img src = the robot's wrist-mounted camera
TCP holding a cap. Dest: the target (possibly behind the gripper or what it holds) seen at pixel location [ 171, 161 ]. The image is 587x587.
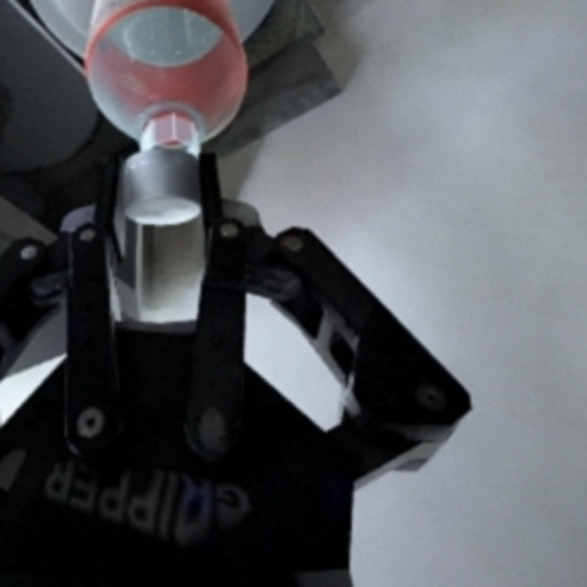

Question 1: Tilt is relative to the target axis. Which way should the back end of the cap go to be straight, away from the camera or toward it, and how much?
Toward the camera, 21.0 degrees.
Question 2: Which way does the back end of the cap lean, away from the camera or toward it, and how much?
Away from the camera, 21.0 degrees.
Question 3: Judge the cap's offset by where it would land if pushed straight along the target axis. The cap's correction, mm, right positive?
4.0 mm
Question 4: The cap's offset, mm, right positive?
-4.0 mm
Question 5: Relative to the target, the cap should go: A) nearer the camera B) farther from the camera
B
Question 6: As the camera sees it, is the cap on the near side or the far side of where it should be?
the near side
